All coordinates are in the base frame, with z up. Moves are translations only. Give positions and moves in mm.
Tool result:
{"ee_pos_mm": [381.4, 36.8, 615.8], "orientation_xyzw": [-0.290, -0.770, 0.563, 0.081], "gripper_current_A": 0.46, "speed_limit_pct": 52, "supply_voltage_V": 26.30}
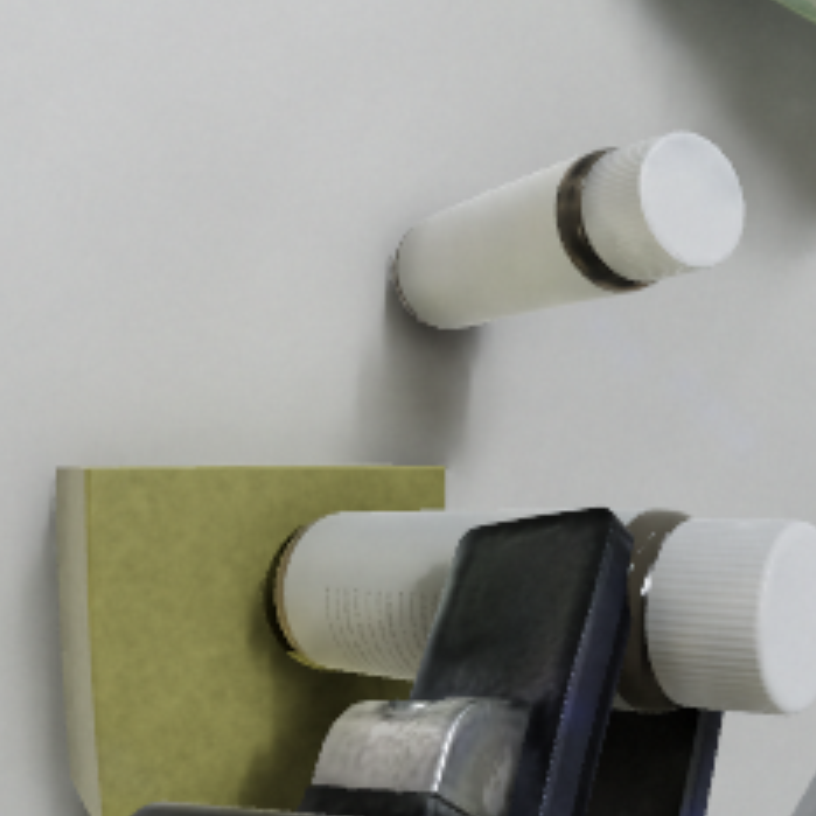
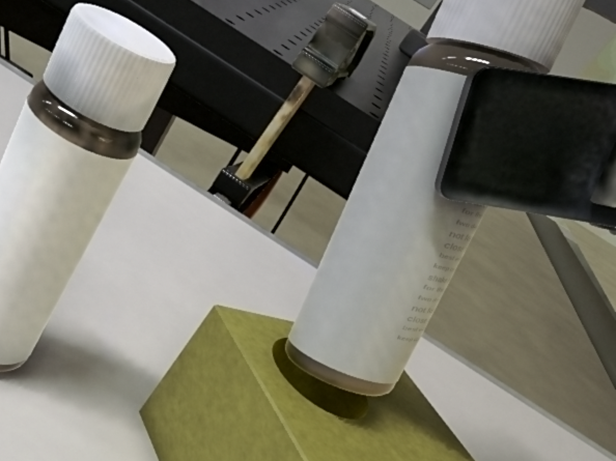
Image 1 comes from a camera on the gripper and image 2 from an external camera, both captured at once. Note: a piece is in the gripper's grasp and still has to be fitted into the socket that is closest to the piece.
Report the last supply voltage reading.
26.30 V
